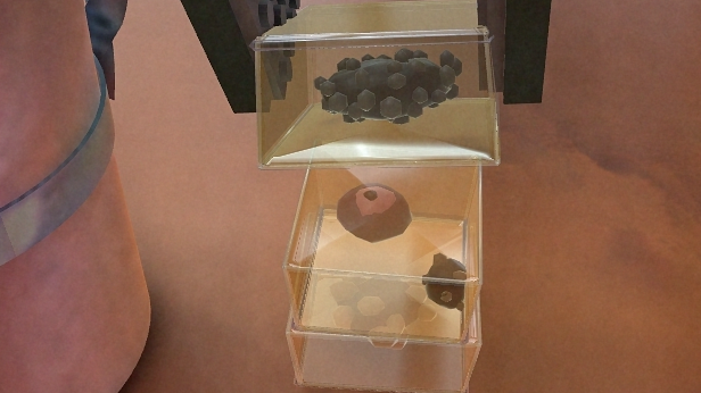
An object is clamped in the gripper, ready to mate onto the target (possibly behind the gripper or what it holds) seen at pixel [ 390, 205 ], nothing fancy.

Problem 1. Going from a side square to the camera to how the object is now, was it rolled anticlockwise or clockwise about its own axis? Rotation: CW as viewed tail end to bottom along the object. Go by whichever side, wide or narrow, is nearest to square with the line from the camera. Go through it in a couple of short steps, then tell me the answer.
Across its bottom, its midline runs from (286, 135) to (499, 130)
Square to the camera, that would run from (284, 139) to (498, 126)
So it's rolled about 8° clockwise
Answer: Clockwise
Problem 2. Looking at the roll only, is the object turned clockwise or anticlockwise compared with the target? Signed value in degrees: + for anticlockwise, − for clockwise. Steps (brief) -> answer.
Across its bottom, its midline runs from (286, 135) to (499, 130)
Matched to the target, that would run from (286, 136) to (499, 129)
So it's rolled about 2° clockwise
Answer: -2
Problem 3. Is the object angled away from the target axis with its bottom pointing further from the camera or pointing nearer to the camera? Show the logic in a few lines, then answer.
If it were straight, the object would be seen about 54° from end-on
It's seen about 74° from end-on
Its tail end leans 74 - 54 = 20° further from the camera, so its bottom points nearer to the camera
Answer: Nearer
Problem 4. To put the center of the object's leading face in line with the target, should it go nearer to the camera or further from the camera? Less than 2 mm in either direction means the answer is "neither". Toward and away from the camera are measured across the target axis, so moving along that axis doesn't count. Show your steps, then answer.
Bottom at (391, 132), target at (390, 205)
Gap along the axis ≈ 19.2 mm
Pushed straight on, it lands at (386, 234)
Its miss has a component of 29.2 px nearer to the camera
Scale that way ≈ 4.32 px/mm
Offset = 29.2 / 4.32 = 6.8 mm
Answer: Further
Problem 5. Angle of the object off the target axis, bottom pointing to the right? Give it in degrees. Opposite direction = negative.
6
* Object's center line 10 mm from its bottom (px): (387, 59)
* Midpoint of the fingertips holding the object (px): (375, 28)
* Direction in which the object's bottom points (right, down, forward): [0.05, 0.93, 0.37]
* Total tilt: 22 degrees
